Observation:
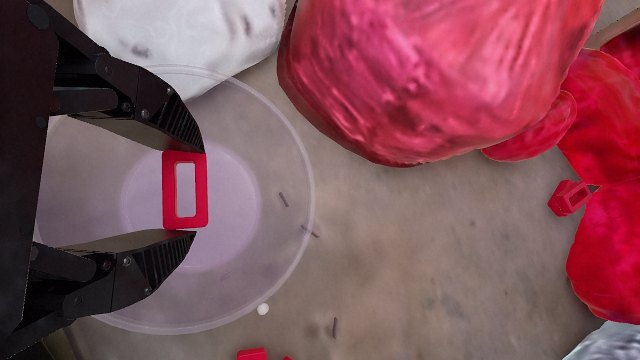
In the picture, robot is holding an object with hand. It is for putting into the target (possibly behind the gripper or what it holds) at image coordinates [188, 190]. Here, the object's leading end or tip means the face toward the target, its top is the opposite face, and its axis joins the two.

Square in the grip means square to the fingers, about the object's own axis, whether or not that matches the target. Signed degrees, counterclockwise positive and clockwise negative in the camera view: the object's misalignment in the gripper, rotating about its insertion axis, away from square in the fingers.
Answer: 7°
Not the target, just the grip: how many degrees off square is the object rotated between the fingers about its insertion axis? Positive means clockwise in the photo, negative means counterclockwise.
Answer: -7°
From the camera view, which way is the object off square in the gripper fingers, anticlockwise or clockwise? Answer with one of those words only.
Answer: anticlockwise
